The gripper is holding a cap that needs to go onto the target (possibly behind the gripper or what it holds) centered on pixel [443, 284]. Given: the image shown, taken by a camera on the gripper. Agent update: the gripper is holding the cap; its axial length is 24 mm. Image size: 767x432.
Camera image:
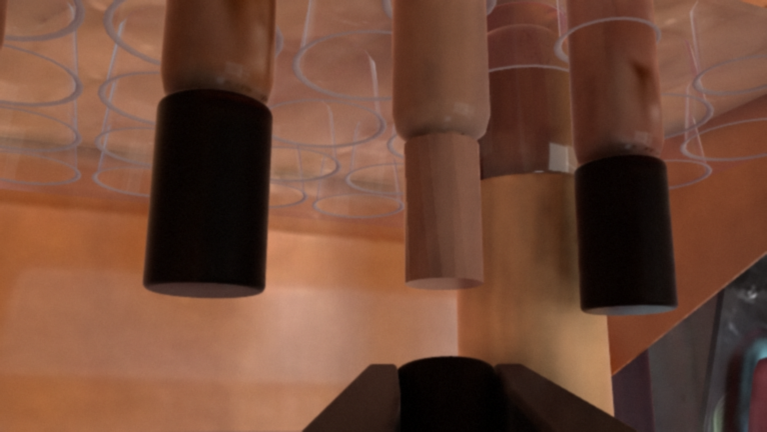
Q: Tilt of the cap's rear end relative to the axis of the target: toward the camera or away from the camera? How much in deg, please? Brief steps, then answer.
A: If it were straight, the cap would be seen about 88° from end-on
It's seen about 74° from end-on
Its rear end leans 88 - 74 = 14° toward the camera, so its leading end points away from the camera
Answer: toward, 14 deg
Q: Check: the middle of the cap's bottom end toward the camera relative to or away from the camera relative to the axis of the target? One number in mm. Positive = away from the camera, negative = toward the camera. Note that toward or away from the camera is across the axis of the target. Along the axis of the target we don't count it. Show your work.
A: Leading end at (444, 369), target at (443, 284)
Gap along the axis ≈ 11.3 mm
Pushed straight on, it lands at (443, 293)
Its miss has a component of 9.7 px away from the camera
Scale that way ≈ 1.02 px/mm
Offset = 9.7 / 1.02 = 9.5 mm
Answer: 9.5
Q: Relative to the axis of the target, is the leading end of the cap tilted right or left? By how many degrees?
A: left, 2 deg
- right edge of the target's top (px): (483, 283)
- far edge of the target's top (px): (443, 290)
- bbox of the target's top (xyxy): [404, 277, 483, 290]
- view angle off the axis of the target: 81 deg
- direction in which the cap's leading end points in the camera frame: [-0.01, -0.88, 0.47]
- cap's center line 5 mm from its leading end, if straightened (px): (445, 404)
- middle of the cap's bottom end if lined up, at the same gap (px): (445, 366)
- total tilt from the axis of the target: 14 deg
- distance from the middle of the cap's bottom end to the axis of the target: 9.5 mm
